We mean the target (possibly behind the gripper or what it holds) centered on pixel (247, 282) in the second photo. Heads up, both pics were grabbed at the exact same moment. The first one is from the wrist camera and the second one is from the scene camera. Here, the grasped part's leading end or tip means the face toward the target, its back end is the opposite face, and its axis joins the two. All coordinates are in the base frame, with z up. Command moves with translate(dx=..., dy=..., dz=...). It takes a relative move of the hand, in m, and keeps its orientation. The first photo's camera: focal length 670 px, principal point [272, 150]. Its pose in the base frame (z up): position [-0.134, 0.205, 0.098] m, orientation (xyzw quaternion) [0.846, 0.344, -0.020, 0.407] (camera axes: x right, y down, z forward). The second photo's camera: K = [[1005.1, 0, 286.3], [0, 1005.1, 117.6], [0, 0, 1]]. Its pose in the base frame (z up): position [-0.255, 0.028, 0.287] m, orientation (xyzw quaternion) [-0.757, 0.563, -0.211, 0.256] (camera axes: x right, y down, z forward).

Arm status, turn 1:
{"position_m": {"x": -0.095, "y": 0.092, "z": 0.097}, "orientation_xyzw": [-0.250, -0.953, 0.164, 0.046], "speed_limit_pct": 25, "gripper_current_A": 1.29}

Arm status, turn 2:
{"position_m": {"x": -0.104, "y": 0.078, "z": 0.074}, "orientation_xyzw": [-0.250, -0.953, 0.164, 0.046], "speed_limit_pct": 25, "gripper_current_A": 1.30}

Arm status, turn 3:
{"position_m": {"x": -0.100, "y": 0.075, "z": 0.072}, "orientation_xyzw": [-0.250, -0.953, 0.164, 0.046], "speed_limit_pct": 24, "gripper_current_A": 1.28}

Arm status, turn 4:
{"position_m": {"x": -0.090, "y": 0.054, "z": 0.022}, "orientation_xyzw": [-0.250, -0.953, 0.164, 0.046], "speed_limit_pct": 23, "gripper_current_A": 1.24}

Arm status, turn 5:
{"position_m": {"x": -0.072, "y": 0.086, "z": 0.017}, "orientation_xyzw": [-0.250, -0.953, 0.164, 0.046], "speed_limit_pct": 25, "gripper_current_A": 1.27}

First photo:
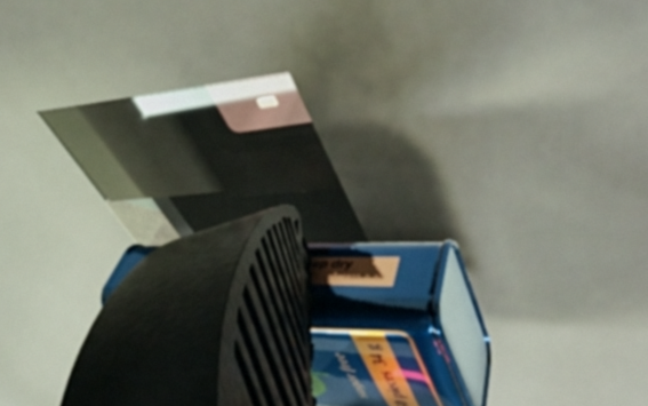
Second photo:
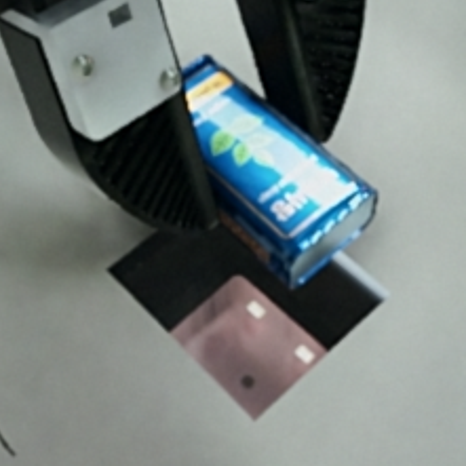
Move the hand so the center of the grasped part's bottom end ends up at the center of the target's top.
translate(dx=-0.029, dy=-0.009, dz=-0.013)
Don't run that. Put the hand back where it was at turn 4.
translate(dx=-0.018, dy=-0.032, dz=0.005)
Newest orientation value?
[-0.250, -0.953, 0.164, 0.046]
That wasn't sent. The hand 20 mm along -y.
translate(dx=0.000, dy=-0.020, dz=0.000)
